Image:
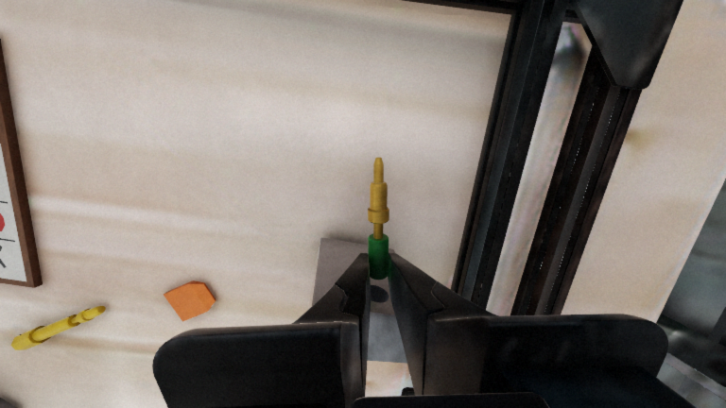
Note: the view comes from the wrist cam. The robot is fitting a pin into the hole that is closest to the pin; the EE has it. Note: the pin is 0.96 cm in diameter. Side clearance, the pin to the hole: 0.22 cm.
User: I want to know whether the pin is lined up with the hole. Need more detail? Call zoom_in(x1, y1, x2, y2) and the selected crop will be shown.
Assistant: zoom_in(310, 200, 450, 340)
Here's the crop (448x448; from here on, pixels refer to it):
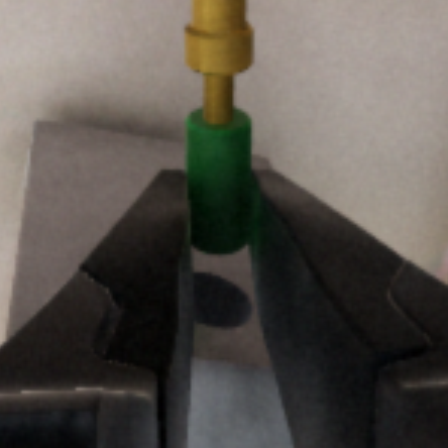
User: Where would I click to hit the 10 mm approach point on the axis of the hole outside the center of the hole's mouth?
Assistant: (225, 242)
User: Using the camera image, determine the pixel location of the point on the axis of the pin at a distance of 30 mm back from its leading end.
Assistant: (218, 51)
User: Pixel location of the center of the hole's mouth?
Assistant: (210, 298)
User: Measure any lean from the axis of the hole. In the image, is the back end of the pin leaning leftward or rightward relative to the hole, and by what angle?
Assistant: Leftward, 13.0°
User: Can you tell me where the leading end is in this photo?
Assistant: (218, 238)
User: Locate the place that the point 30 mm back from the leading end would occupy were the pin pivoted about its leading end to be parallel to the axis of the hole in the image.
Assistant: (269, 53)
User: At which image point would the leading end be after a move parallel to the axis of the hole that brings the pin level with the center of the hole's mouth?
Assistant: (199, 304)
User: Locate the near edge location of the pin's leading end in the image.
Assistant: (213, 257)
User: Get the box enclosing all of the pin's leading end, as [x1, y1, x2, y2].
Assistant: [186, 220, 249, 257]
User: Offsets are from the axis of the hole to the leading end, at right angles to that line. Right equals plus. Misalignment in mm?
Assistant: -1.3 mm
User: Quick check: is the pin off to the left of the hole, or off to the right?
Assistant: It's off to the left.
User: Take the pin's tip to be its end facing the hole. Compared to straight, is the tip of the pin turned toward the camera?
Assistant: No
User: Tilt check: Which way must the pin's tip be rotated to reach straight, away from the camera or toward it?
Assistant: The tip must be rotated 6.3° toward the camera.
